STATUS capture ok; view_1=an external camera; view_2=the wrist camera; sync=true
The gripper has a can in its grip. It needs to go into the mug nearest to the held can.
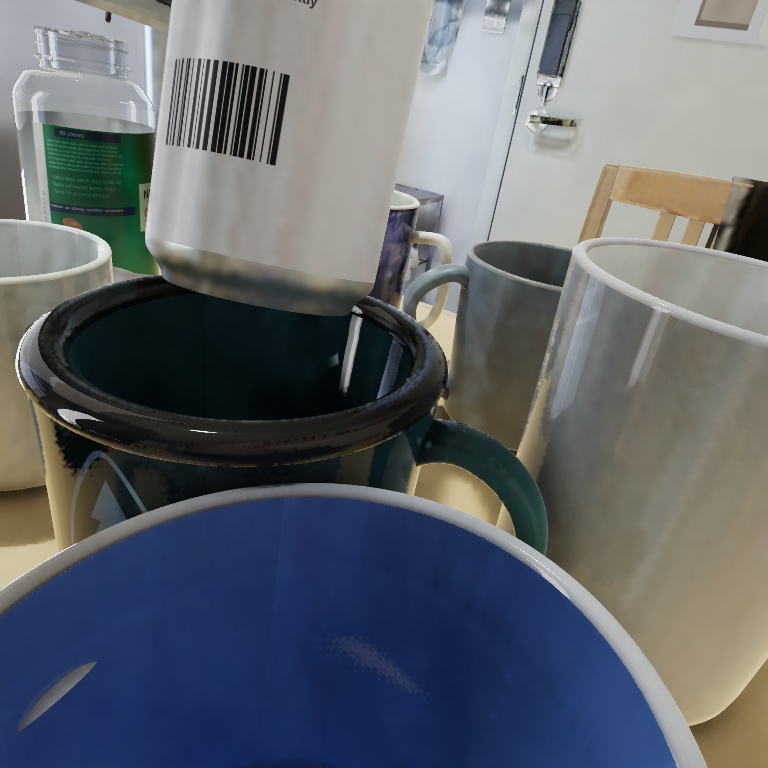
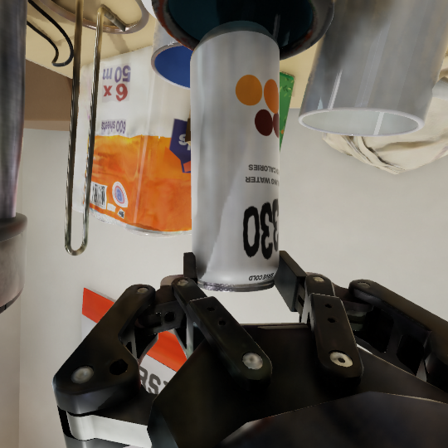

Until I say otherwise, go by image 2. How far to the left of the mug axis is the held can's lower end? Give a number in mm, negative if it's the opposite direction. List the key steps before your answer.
Leading end at (233, 48), mug at (236, 25)
Gap along the axis ≈ 11.0 mm
Pushed straight in, it lands at (236, 28)
Its miss has a component of 0.9 px right
Scale that way ≈ 1.65 px/mm
Offset = 0.9 / 1.65 = 0.5 mm
Answer: -0.5
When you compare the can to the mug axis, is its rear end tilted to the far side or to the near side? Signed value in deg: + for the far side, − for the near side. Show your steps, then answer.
If it were straight, the can would be seen about 67° from end-on
It's seen about 56° from end-on
Its rear end leans 67 - 56 = 11° to the near side, so its leading end points to the far side
Answer: -11
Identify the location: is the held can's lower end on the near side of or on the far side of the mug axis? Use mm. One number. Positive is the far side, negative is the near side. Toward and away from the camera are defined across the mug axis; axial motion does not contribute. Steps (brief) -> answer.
Image 2: leading end at (233, 48), mug at (236, 25)
Image 1: leading end at (259, 295), mug at (250, 330)
Let g be the gap along the axis, d the offset away from image 2's camera, and s the offset to the right in image 2
s ≈ 0.6 mm
In image 2 it looks 11.5 mm out along the axis: 0.9 g + 0.45 d = 11.5
In image 1 it looks 8.8 mm out along the axis: 0.92 g - 0.38 d + 0.13 s = 8.8
Solving: g = 11.0 mm, d = 3.6 mm
Answer: 3.6
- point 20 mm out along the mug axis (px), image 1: (254, 254)
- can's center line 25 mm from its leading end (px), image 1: (277, 190)
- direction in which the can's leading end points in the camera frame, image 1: [-0.21, 0.95, 0.21]
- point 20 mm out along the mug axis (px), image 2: (230, 62)
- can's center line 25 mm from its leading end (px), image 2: (234, 89)
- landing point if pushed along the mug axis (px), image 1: (257, 336)
